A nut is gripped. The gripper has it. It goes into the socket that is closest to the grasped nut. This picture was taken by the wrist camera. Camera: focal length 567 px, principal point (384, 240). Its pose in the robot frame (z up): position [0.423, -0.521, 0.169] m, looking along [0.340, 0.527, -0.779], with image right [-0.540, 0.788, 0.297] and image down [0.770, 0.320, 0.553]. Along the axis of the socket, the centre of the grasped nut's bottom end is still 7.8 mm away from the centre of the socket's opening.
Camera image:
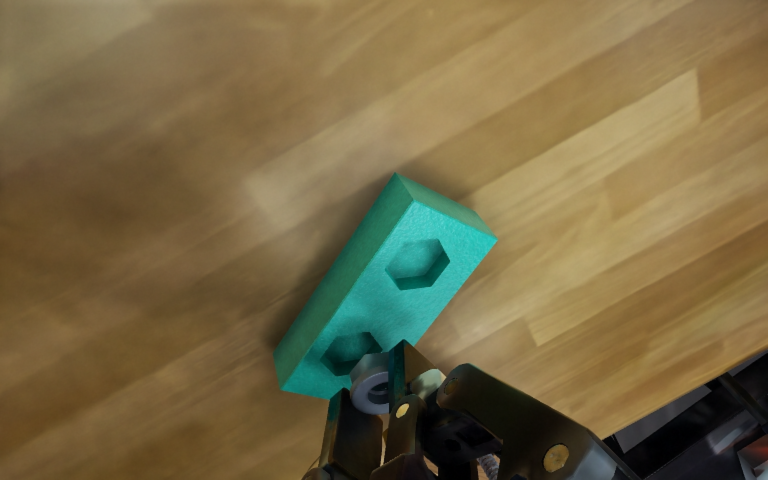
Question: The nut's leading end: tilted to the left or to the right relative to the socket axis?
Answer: right

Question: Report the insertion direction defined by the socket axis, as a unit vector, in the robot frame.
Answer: [0.00, 0.00, -1.00]

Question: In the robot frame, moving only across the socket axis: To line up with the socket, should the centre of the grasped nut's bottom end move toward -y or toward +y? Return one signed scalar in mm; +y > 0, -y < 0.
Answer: -7.7

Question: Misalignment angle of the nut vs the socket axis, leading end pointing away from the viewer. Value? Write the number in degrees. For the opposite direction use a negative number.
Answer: 0

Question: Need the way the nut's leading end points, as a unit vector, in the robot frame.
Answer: [-0.06, 0.05, -1.00]

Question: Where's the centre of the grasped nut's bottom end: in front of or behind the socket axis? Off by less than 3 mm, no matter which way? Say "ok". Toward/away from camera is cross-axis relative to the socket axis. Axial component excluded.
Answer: behind

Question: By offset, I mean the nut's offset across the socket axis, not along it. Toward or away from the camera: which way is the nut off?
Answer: Away from the camera

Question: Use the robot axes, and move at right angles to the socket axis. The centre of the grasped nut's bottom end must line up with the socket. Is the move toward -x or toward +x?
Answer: +x
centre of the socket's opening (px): (351, 354)
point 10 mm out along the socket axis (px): (358, 373)
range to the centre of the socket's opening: 22.3 cm
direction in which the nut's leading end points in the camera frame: [-0.22, -0.58, 0.79]
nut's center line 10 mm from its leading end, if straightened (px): (384, 389)
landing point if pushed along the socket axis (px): (371, 354)
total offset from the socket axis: 8.1 mm
